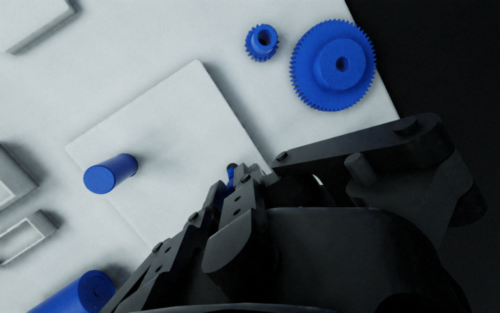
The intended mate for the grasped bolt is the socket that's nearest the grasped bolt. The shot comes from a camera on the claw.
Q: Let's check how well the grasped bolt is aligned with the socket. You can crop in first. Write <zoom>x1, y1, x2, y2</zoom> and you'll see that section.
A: <zoom>190, 120, 290, 220</zoom>
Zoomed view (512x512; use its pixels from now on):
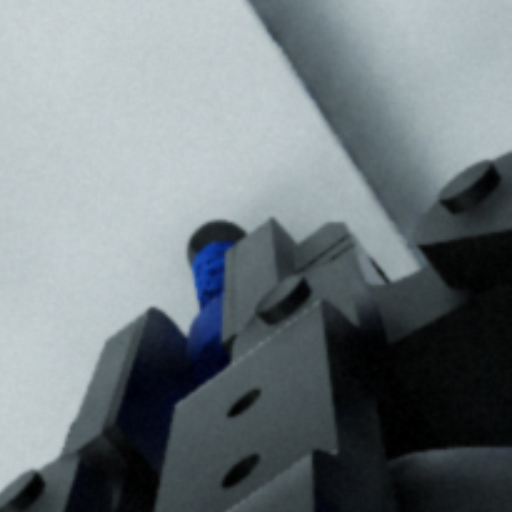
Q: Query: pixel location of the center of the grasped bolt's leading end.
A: (222, 266)
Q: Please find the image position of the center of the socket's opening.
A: (220, 252)
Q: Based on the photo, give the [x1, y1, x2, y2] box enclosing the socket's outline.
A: [187, 221, 252, 283]
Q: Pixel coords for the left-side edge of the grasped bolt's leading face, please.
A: (191, 268)
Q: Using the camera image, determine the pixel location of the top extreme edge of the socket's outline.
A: (219, 220)
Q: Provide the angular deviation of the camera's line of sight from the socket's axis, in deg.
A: 14
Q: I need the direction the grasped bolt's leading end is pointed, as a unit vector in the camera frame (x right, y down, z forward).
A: [-0.17, -0.37, 0.91]
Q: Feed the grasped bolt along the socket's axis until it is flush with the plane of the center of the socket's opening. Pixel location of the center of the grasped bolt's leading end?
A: (219, 255)
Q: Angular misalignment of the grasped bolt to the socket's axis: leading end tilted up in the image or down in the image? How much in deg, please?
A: Unclear from this view: probably between 36° up and 0°. I'd look again from closer, or from another side.
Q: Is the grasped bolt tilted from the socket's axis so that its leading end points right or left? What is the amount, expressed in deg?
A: Hard to tell from this view: probably between 29° left and 6° right. A closer look or another angle would help.
